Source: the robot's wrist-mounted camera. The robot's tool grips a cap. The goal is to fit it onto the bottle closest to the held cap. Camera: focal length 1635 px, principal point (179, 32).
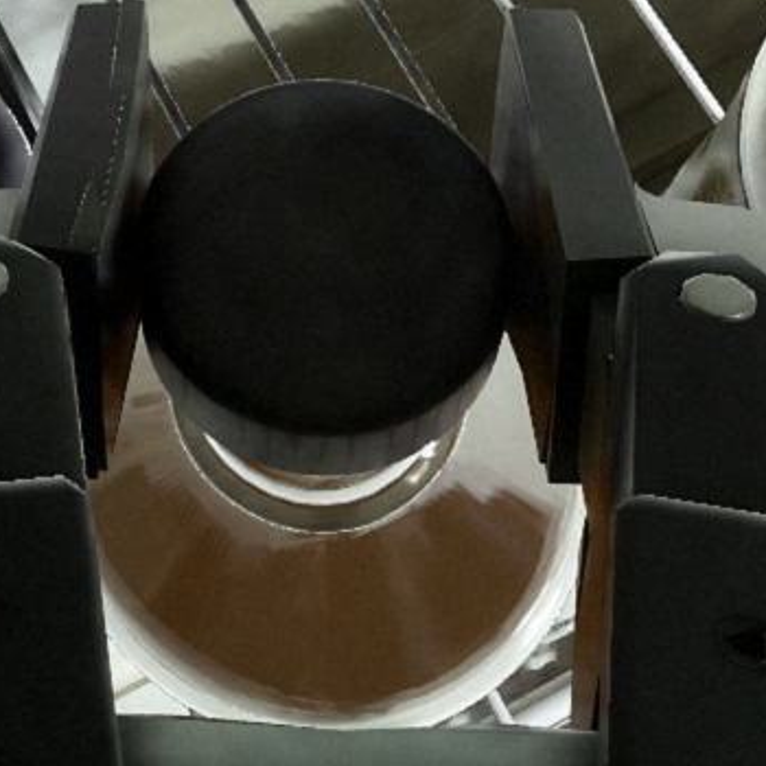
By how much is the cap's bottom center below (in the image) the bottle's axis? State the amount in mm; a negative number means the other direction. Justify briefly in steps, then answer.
Bottom at (320, 295), bottle at (317, 352)
Gap along the axis ≈ 13.6 mm
Pushed straight on, it lands at (320, 328)
Its miss has a component of 23.5 px toward the top of the picture
Scale that way ≈ 11.0 px/mm
Offset = 23.5 / 11.0 = 2.1 mm
Answer: -2.1
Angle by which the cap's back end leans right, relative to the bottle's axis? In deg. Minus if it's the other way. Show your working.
Bottom at (320, 295)
10 mm back along its center line: (324, 249)
If it were straight, that would be at (320, 267)
The difference has a component of 4.1 px right
At about 12.89 px/mm, that's 4.1 / 12.89 = 0.3 mm
Its back end leans asin(0.3 / 10) = 2° that way, so its bottom points left
Answer: 2
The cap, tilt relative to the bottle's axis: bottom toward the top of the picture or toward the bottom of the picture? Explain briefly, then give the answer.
Bottom at (320, 295)
10 mm back along its center line: (324, 249)
If it were straight, that would be at (320, 267)
The difference has a component of 17.7 px toward the top of the picture
At about 12.59 px/mm, that's 17.7 / 12.59 = 1.4 mm
Its back end leans asin(1.4 / 10) = 8° that way, so its bottom points toward the bottom of the picture
Answer: Down
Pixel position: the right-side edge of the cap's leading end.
(503, 294)
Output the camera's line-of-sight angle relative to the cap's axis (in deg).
21°
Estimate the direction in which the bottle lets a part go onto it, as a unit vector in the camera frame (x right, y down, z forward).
[0.08, 0.37, 0.93]
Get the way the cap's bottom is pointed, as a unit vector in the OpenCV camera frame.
[0.05, 0.50, 0.87]
